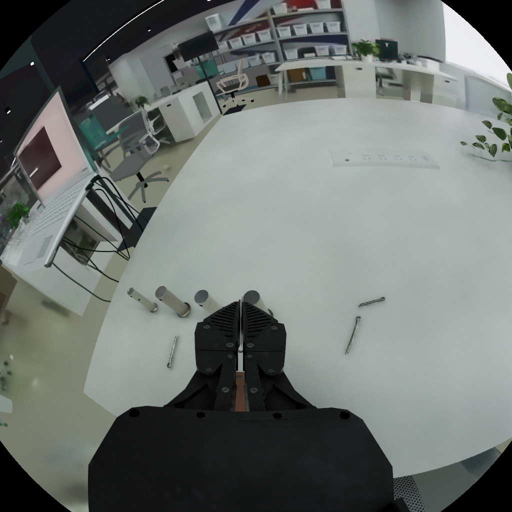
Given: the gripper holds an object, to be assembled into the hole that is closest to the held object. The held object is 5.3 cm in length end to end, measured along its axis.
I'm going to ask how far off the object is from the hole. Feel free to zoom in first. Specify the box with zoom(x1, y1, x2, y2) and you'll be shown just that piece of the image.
zoom(200, 300, 300, 400)
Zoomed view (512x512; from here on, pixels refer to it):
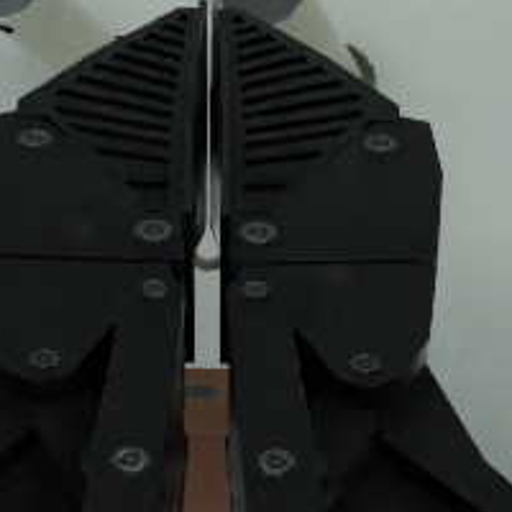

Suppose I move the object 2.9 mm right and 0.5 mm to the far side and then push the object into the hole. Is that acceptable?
No. That move goes the wrong way. Tilt the object's tail end 3 degrees to the near side, pivoting on its leading end. Shift the object 2.9 mm left and 0.5 mm to the far side. Then push it straight in.

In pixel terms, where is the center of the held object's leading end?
(208,270)

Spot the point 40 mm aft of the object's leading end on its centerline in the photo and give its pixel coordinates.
(209,56)

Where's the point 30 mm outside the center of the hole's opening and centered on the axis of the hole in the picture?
(192,243)

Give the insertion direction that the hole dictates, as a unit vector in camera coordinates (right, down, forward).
[-0.02, 0.99, -0.14]

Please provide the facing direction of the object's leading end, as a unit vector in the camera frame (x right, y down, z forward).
[-0.01, 0.98, -0.18]

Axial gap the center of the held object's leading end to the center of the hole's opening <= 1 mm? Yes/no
No

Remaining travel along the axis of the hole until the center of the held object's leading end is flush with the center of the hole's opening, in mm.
24.8 mm

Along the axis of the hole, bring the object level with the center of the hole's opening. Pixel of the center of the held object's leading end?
(208,392)

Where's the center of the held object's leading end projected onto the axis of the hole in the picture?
(192,269)

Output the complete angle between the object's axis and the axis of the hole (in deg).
3 degrees
